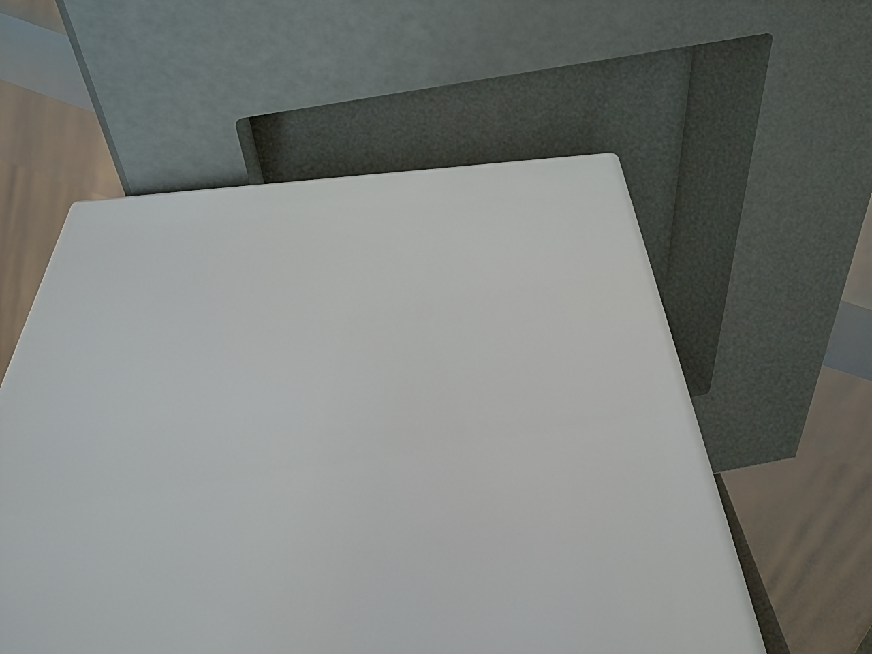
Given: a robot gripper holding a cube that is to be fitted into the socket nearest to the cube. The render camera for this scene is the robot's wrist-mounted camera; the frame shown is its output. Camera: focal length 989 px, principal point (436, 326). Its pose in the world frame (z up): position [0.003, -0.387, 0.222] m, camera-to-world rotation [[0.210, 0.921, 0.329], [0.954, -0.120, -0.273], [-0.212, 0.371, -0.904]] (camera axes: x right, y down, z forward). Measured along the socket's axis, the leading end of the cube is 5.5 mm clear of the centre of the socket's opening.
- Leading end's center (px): (376, 365)
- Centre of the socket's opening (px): (514, 281)
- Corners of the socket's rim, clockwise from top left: (233, 119), (773, 32), (709, 393), (320, 468)
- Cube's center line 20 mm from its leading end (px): (374, 479)
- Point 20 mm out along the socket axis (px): (552, 382)
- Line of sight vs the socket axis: 43 degrees
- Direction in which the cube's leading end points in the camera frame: [-0.03, -0.69, 0.73]
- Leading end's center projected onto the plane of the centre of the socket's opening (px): (371, 338)
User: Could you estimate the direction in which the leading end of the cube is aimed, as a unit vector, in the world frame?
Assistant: [-0.40, -0.15, -0.90]
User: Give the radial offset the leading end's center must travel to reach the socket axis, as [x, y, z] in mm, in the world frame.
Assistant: [-4.0, 21.3, -5.1]
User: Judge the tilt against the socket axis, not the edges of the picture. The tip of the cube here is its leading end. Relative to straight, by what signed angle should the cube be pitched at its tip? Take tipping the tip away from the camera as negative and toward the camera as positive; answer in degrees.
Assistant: +2°
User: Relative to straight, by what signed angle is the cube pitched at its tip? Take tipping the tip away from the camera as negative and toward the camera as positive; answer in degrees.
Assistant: -2°
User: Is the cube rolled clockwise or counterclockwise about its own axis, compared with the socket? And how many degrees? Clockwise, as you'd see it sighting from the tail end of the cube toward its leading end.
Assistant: 1 degree counterclockwise
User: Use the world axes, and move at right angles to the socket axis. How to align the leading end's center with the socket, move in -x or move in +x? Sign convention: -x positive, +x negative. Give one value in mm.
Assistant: 4.0
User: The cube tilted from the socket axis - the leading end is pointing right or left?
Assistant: Right
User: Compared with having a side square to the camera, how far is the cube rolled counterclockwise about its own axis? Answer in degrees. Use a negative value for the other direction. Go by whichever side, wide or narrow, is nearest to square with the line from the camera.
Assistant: 8
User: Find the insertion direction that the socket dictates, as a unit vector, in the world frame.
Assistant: [-0.43, -0.29, -0.86]
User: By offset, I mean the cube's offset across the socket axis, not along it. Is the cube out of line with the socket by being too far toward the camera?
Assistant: No
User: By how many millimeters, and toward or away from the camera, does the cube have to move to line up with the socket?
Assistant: 3.3 mm toward the camera.
